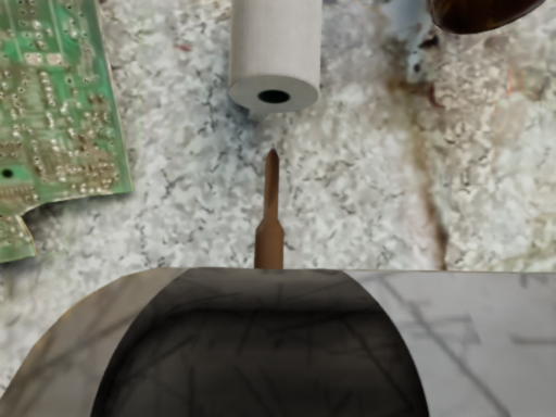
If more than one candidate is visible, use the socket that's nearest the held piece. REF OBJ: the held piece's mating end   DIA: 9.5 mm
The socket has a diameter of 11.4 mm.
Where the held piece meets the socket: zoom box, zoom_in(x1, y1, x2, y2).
zoom_in(200, 30, 400, 230)
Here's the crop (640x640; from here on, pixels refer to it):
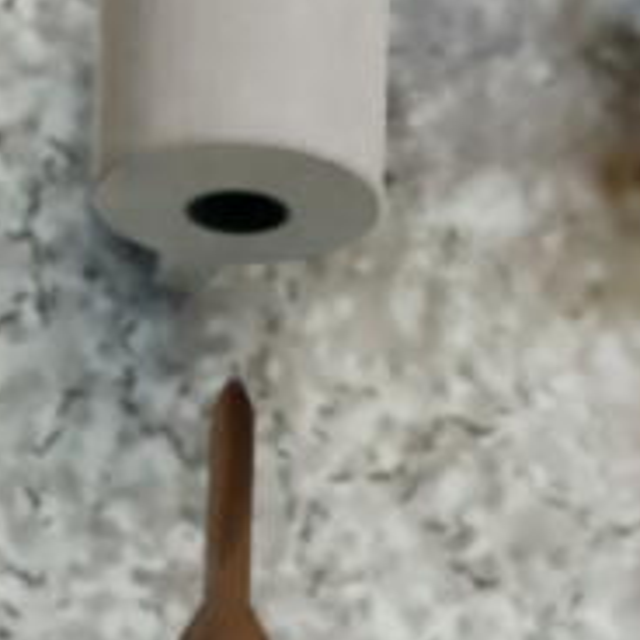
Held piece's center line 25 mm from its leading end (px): (227, 575)
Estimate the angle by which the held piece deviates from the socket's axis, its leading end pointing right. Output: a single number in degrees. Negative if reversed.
0.5
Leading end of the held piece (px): (235, 356)
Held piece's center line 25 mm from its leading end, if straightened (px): (229, 579)
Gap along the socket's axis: 18.5 mm
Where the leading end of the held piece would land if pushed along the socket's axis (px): (240, 191)
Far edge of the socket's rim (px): (237, 232)
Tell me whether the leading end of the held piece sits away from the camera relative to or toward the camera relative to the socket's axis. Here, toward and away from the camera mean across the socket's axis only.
Toward
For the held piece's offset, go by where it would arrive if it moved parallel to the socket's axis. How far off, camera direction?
6.0 mm too close to the camera.
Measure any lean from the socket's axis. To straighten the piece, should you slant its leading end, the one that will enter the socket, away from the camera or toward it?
toward
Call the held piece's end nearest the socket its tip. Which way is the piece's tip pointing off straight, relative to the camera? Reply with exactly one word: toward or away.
away
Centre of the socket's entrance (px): (237, 213)
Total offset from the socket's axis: 6.0 mm
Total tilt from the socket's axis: 12.3°
